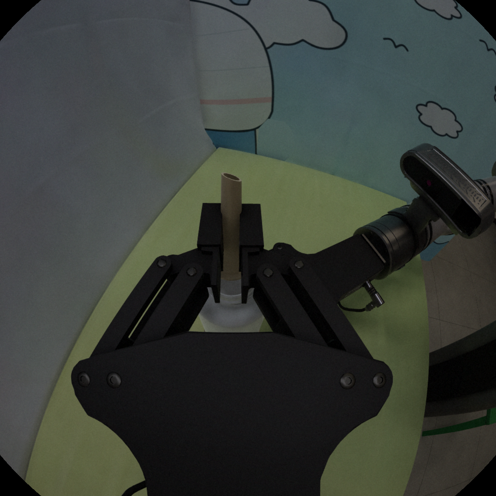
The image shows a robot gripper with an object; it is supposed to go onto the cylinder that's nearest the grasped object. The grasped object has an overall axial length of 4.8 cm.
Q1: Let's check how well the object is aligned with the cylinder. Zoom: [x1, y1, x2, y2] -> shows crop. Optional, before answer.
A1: [110, 170, 310, 370]
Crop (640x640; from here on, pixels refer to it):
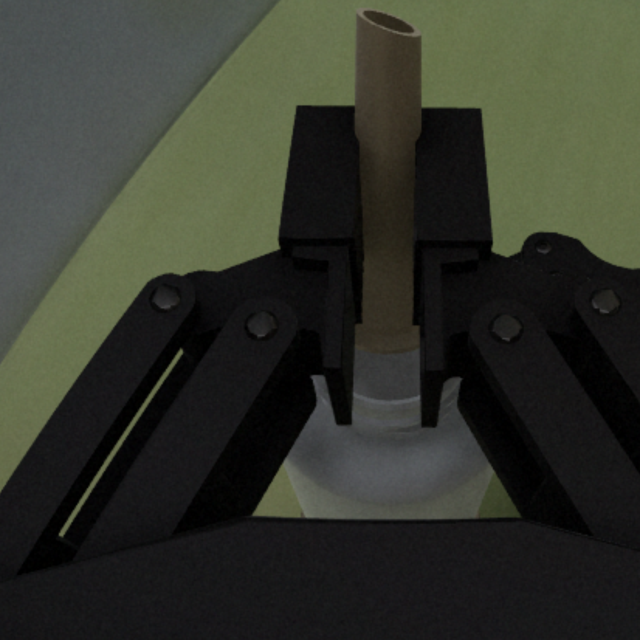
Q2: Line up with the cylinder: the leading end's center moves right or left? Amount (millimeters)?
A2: 0 mm
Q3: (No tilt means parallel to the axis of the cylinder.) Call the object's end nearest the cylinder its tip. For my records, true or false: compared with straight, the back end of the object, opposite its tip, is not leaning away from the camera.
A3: False
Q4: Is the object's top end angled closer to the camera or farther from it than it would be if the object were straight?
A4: It's angled farther from the camera.
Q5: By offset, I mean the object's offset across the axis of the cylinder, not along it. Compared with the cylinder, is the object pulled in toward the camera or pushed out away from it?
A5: Pushed out
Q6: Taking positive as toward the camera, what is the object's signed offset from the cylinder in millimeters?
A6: -7 mm
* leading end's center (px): (387, 291)
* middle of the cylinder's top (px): (389, 333)
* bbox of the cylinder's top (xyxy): [308, 266, 470, 408]
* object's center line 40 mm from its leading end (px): (388, 71)
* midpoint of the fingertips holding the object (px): (388, 140)
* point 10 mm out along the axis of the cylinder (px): (390, 296)
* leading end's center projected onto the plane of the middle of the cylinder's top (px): (387, 295)
